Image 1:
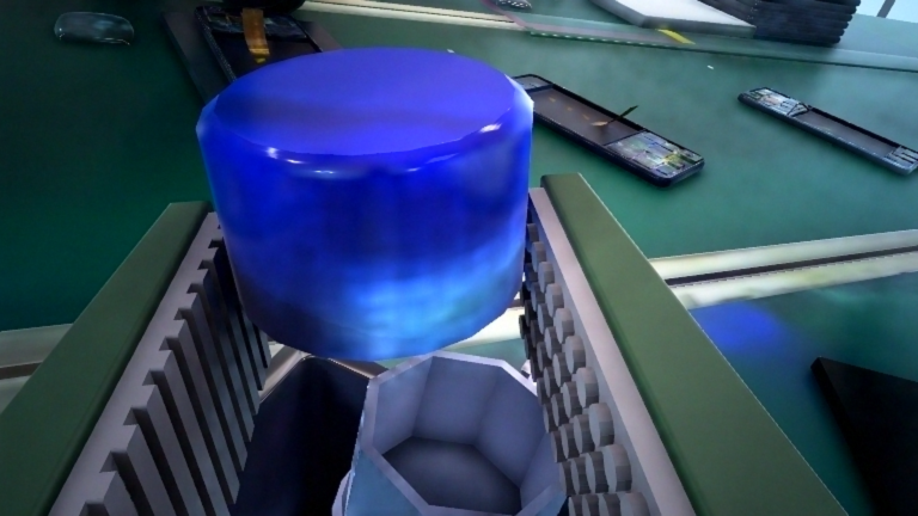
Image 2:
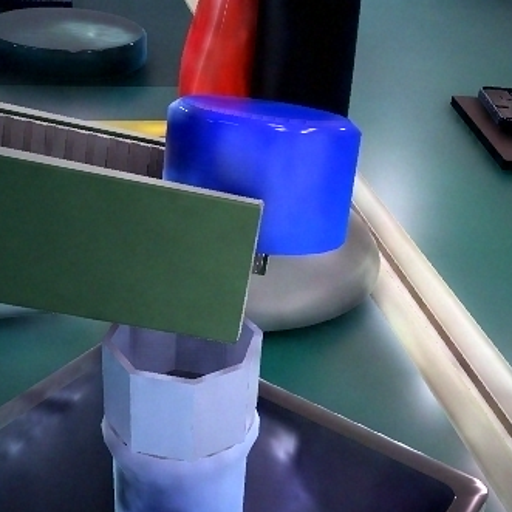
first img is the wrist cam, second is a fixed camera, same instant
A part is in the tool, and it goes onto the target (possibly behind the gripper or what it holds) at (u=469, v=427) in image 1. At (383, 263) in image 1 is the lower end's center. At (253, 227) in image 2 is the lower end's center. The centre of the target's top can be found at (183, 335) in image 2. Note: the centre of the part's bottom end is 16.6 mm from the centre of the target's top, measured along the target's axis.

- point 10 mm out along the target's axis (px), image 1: (489, 371)
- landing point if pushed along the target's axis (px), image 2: (248, 302)

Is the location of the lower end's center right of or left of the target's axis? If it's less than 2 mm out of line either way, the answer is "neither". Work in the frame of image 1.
left

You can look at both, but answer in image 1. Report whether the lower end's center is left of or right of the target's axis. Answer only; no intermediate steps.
left
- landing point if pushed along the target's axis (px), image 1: (363, 361)

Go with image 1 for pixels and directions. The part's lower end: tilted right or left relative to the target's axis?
right
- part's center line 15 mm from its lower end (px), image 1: (373, 150)

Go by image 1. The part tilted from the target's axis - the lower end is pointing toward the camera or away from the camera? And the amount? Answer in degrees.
2° away

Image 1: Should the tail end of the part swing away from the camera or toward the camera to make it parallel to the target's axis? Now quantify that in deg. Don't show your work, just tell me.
2° away
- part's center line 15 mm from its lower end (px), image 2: (262, 146)

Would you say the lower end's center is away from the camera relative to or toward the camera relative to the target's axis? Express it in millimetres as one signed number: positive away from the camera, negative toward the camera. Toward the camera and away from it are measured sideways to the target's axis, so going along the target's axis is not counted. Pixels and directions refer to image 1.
+7

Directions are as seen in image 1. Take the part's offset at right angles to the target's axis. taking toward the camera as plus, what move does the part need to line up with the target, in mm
+7 mm
